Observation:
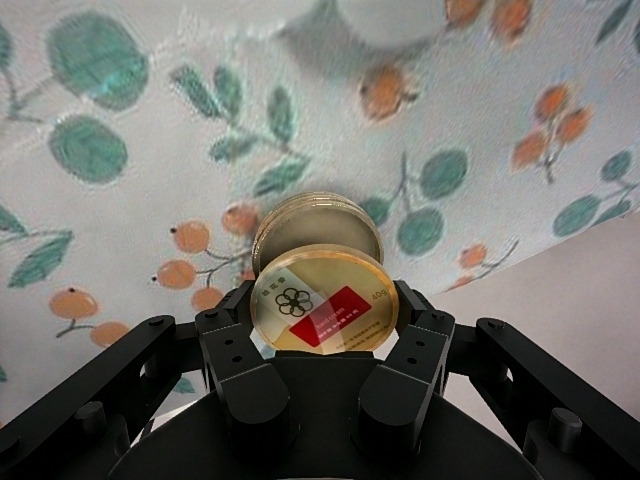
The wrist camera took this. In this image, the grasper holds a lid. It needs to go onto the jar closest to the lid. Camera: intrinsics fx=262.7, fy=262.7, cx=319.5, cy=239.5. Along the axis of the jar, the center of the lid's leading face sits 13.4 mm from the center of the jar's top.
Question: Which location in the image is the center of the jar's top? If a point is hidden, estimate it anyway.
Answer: (321,267)
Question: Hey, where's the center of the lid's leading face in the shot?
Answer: (324,306)
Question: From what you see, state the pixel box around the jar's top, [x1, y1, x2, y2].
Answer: [253, 203, 383, 318]
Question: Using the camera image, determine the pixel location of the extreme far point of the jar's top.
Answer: (336,314)
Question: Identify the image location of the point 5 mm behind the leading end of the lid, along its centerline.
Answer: (324,312)
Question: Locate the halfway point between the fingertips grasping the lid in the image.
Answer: (324,294)
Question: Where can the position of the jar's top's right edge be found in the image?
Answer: (383,246)
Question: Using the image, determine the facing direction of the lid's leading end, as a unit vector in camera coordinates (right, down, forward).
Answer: [0.01, -0.47, 0.88]
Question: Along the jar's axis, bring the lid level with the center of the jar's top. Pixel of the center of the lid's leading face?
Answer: (319,290)
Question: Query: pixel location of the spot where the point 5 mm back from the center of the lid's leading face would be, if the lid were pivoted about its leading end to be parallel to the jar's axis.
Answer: (326,312)
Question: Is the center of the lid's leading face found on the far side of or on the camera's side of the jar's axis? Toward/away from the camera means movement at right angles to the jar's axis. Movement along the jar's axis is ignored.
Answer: far side
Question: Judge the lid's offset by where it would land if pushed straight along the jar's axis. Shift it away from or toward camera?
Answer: Toward
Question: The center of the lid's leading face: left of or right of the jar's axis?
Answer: left
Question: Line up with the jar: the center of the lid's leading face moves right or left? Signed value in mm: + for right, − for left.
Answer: 5.2
